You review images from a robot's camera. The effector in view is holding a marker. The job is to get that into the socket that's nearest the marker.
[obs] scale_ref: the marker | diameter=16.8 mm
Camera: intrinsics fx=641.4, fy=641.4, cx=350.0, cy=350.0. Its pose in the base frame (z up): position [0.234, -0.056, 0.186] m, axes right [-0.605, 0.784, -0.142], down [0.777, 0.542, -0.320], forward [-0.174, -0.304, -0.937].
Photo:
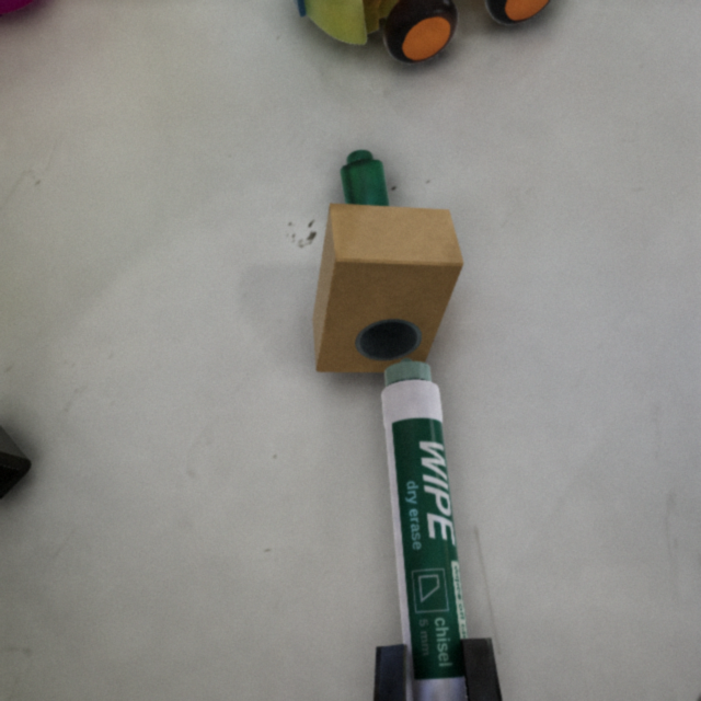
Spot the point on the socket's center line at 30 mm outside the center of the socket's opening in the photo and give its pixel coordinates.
(402, 427)
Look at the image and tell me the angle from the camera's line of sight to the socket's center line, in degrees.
53
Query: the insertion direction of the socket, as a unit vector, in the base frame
[-0.67, -0.68, -0.30]
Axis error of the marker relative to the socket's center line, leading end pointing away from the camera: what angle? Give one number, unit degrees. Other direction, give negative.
-12
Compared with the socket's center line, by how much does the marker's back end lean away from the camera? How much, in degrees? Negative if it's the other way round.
12
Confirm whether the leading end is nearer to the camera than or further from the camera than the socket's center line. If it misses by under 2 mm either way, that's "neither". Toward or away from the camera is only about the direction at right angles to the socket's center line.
further
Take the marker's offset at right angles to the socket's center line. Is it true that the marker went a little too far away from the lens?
Yes
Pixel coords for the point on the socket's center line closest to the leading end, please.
(390, 353)
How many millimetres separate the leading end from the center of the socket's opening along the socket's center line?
4.7 mm
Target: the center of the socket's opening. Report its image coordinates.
(388, 340)
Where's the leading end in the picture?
(405, 358)
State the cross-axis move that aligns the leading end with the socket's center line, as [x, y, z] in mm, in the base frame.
[2.2, -3.7, 3.6]
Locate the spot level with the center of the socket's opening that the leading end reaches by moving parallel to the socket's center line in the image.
(403, 345)
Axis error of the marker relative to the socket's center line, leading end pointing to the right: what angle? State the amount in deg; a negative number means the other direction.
4
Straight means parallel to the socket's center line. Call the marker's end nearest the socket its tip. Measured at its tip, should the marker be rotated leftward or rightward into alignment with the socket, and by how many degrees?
Leftward, 4°
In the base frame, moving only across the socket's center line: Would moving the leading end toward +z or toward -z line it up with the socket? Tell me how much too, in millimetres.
3.6 mm +z
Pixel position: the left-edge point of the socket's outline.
(359, 345)
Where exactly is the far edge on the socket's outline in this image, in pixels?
(391, 357)
